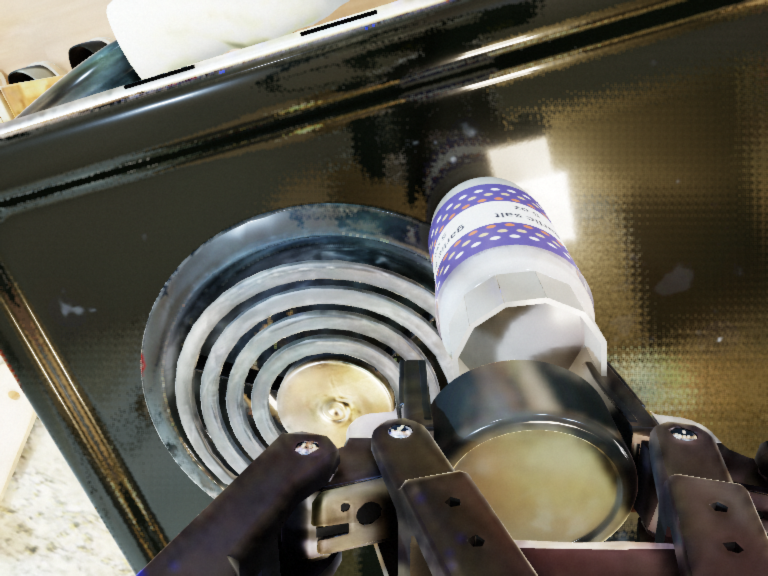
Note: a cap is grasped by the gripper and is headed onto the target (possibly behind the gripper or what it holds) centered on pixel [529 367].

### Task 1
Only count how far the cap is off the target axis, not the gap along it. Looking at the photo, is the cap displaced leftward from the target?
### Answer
Yes
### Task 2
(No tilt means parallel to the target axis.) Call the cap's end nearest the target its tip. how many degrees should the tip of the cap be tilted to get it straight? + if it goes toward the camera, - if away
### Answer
-3.8°
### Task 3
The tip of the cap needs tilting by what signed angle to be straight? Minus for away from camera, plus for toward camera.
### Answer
-3.8°
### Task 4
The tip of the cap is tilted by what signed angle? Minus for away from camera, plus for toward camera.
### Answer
+3.8°
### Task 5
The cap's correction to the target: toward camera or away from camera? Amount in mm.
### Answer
Toward camera, 9.8 mm.
